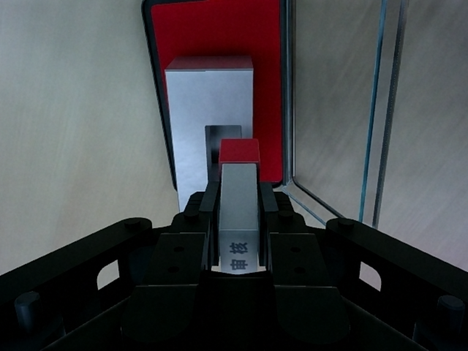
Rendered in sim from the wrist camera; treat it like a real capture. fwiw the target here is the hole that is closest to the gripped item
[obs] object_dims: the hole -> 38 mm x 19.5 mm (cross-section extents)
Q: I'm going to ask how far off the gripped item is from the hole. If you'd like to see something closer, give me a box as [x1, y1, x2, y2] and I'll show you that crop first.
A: [130, 70, 360, 300]
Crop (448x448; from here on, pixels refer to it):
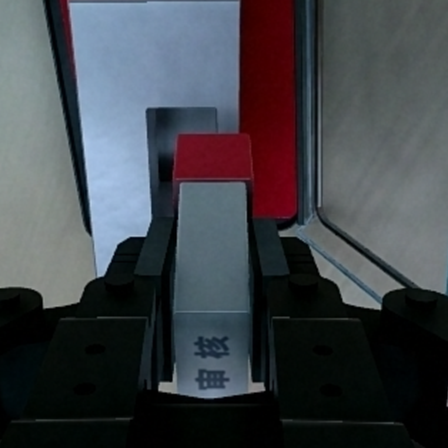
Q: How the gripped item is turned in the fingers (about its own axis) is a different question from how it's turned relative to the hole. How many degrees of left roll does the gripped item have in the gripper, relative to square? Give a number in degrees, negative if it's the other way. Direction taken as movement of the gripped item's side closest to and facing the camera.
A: 0
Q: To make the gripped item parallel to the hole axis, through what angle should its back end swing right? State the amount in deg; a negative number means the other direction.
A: +1
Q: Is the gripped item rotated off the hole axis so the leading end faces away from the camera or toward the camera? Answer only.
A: Toward
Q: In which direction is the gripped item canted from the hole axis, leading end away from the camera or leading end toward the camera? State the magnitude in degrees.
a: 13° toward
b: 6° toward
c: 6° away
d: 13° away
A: b
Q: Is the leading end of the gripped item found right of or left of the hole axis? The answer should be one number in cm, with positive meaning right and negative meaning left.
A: +0.86
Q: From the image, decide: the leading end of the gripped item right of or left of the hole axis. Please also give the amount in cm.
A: Right, 0.86 cm
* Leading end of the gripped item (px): (213, 194)
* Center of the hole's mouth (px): (183, 170)
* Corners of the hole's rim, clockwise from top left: (145, 107), (217, 106), (217, 228), (152, 229)
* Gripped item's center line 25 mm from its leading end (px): (213, 252)
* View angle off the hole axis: 25°
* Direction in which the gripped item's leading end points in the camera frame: [0.02, -0.55, 0.83]
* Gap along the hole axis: 1.42 cm
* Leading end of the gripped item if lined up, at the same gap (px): (181, 193)
